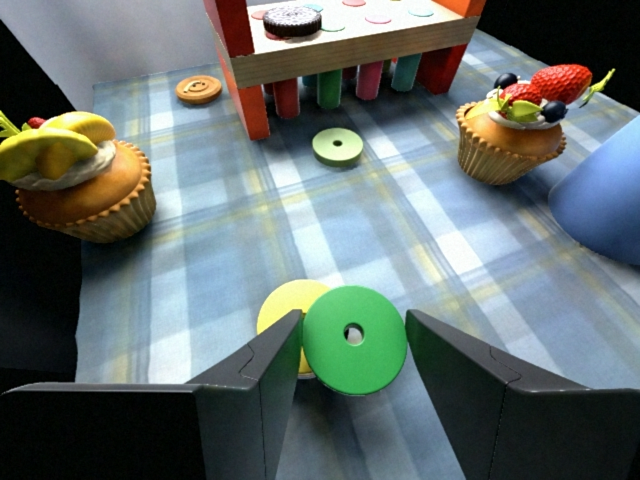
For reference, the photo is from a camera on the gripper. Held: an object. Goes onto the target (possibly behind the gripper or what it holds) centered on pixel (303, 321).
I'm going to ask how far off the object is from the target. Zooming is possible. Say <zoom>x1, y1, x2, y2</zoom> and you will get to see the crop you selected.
<zoom>160, 150, 490, 480</zoom>
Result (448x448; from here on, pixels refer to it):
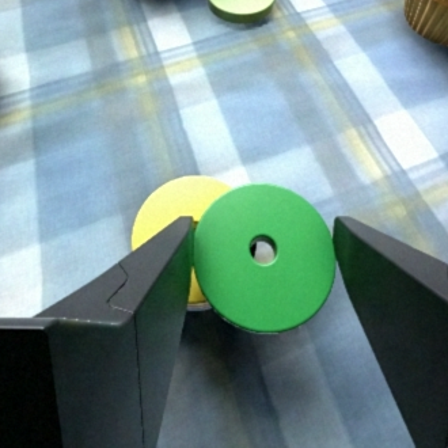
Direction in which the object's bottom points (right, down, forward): [0.02, 0.54, 0.84]
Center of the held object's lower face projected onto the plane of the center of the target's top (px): [259, 258]

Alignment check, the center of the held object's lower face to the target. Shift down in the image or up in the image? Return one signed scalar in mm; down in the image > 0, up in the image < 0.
-8
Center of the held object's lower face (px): [261, 255]
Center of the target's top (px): [194, 233]
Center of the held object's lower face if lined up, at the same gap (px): [194, 228]

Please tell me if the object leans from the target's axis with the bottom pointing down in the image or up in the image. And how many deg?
0°

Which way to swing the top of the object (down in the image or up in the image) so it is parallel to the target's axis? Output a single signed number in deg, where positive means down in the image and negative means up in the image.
0
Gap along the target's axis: 5 mm
